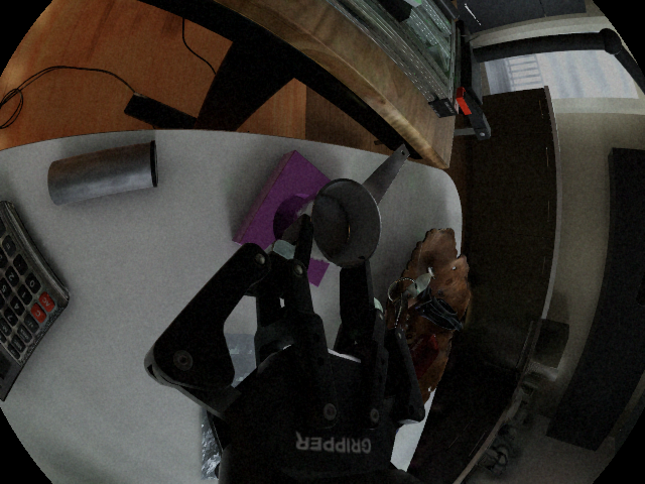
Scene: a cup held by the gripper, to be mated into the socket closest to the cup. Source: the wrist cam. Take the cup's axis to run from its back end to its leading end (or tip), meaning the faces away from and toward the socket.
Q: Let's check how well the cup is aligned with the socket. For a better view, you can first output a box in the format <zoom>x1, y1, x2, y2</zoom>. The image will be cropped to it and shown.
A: <zoom>220, 110, 380, 270</zoom>
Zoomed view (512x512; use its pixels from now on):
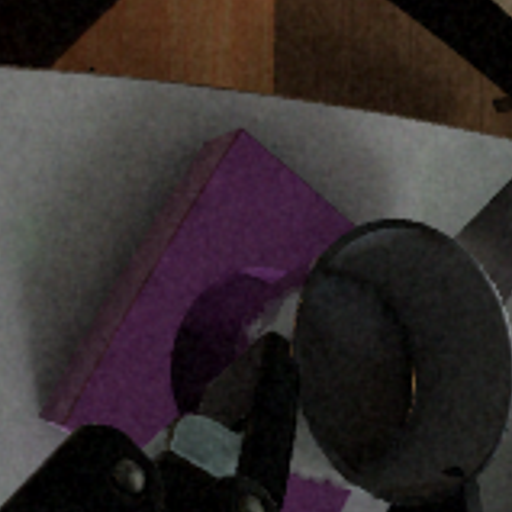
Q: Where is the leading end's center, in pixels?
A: (328, 374)
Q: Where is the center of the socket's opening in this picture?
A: (262, 367)
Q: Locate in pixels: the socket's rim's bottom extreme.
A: (251, 465)
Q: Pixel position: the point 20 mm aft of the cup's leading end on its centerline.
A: (383, 365)
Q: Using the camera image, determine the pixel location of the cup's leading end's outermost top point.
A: (331, 269)
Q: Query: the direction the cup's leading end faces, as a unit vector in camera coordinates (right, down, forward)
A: [-0.55, 0.04, 0.84]
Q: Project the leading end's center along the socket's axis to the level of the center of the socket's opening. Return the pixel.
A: (246, 365)
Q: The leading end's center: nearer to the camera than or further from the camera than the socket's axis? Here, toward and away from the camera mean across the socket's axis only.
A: Nearer
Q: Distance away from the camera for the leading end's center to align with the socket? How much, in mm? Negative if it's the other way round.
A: 4.6
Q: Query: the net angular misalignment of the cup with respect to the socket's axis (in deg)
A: 9
